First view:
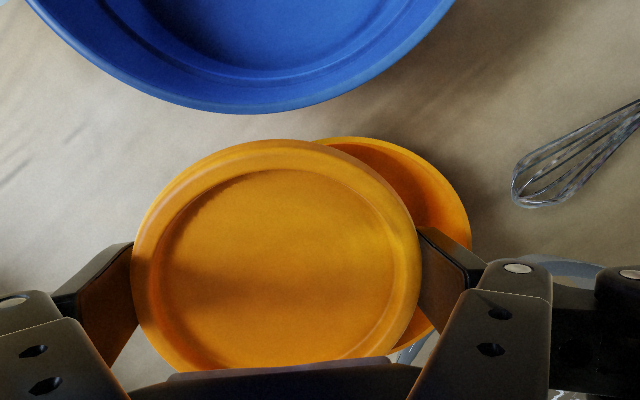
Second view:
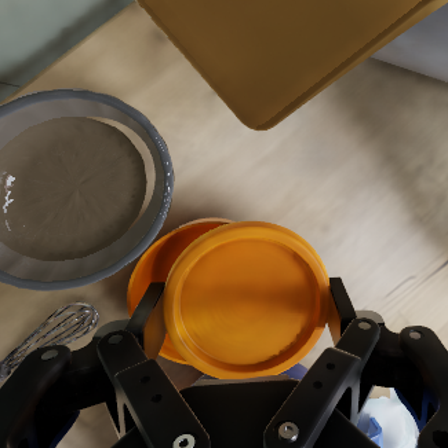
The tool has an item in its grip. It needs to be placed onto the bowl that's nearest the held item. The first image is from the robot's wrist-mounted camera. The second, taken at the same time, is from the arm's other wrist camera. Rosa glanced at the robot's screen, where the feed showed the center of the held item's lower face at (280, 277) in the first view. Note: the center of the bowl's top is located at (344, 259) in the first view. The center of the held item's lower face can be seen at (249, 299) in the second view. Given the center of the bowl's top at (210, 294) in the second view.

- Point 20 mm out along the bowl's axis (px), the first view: (348, 294)
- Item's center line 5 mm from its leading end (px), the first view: (280, 286)
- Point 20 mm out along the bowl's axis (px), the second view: (209, 314)
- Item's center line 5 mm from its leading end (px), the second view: (249, 304)
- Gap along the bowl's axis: 9.9 mm
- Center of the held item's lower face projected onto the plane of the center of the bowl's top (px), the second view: (247, 291)
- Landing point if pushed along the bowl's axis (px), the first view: (283, 261)

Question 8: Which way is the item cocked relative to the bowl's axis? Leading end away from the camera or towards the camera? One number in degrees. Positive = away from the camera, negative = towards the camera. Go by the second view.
+1

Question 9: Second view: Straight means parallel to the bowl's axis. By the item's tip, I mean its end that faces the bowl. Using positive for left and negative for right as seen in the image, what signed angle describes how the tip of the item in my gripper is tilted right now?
-6°
